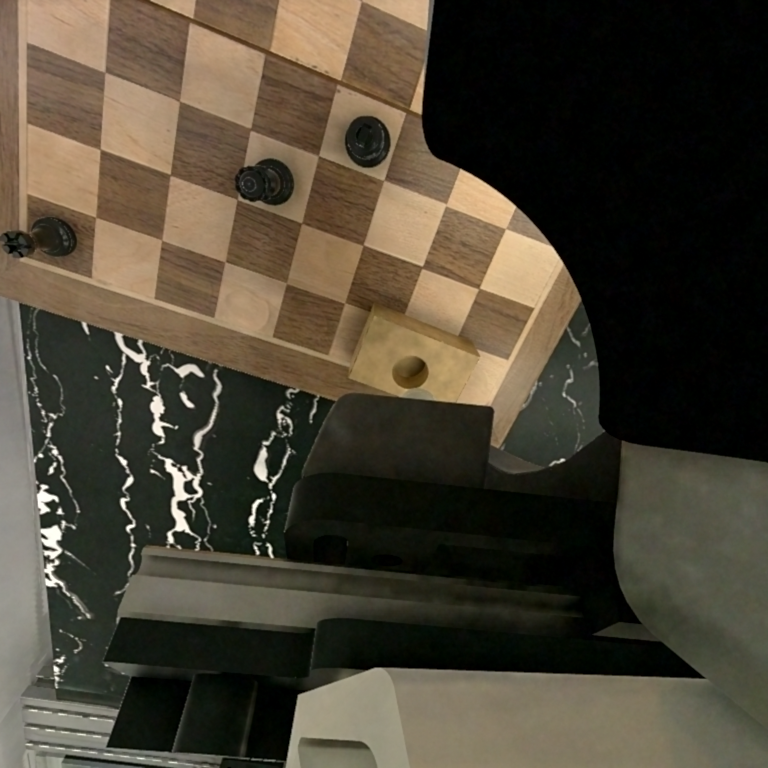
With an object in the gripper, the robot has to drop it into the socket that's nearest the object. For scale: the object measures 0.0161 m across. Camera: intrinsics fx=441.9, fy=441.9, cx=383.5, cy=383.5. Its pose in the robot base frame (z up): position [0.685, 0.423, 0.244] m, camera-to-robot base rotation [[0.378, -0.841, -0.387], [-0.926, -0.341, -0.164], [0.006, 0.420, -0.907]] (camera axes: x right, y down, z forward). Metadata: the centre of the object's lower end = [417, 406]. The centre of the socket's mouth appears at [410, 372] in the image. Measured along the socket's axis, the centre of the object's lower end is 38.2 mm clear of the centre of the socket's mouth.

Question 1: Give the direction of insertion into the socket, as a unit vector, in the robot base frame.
[0.00, 0.00, -1.00]

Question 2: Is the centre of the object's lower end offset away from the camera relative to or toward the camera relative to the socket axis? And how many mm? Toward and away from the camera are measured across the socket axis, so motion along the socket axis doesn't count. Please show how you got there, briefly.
Leading end at [417, 406], socket at [410, 372]
Gap along the axis ≈ 38.2 mm
Pushed straight in, it lands at [411, 369]
Its miss has a component of 3.2 px toward the camera
Scale that way ≈ 1.9 px/mm
Offset = 3.2 / 1.9 = 1.7 mm
=> toward, 1.7 mm

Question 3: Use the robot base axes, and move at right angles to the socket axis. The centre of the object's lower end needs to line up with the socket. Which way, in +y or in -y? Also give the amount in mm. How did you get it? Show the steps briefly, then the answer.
Move right ≈ -0.7 mm, along [0.53, -0.85, 0.00]
Move away from the camera ≈ 1.7 mm, along [-0.85, -0.53, 0.00]
y: -0.7 × -0.85 + 1.7 × -0.53 = -0.3 mm
=> -y, 0.3 mm

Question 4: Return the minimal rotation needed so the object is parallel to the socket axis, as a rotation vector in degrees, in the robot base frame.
[2, -6, 0]

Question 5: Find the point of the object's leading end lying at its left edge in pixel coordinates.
[397, 409]

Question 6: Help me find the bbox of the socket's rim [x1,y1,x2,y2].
[392, 355, 428, 389]

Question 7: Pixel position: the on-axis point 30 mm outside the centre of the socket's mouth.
[414, 400]

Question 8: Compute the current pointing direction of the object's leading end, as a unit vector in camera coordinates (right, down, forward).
[-0.01, -0.31, 0.95]

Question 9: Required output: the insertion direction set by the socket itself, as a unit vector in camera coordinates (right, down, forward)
[-0.01, -0.42, 0.91]

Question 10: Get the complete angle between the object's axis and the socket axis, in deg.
7 deg
